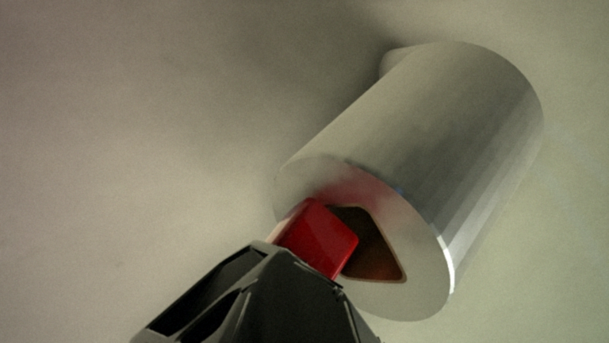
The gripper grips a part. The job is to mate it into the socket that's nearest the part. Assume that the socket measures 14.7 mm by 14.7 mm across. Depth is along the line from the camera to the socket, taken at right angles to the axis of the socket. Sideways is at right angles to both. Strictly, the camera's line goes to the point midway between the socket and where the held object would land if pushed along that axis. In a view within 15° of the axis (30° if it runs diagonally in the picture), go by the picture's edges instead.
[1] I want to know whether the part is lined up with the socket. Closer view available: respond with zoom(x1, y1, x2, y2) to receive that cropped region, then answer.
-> zoom(160, 70, 420, 330)
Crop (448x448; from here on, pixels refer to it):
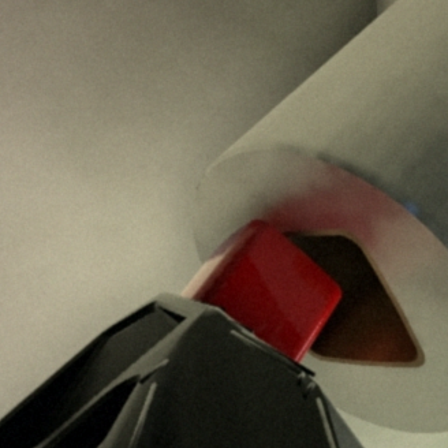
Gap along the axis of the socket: 1 mm
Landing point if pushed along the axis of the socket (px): [284, 262]
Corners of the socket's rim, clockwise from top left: [241, 241], [353, 231], [427, 365], [311, 357]
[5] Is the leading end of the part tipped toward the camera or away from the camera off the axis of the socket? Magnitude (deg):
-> Toward, 2°
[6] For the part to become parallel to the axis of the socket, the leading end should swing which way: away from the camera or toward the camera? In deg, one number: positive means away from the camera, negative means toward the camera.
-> 2
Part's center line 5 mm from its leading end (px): [249, 309]
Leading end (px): [277, 271]
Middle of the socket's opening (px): [330, 300]
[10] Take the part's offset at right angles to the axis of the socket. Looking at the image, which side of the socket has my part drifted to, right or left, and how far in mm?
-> Left, 6 mm
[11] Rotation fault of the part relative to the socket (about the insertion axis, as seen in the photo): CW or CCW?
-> CCW
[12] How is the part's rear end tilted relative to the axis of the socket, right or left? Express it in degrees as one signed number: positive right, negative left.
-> 6
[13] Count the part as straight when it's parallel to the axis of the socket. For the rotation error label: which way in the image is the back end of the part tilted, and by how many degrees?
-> Right, 6°
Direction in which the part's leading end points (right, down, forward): [0.52, -0.64, 0.57]
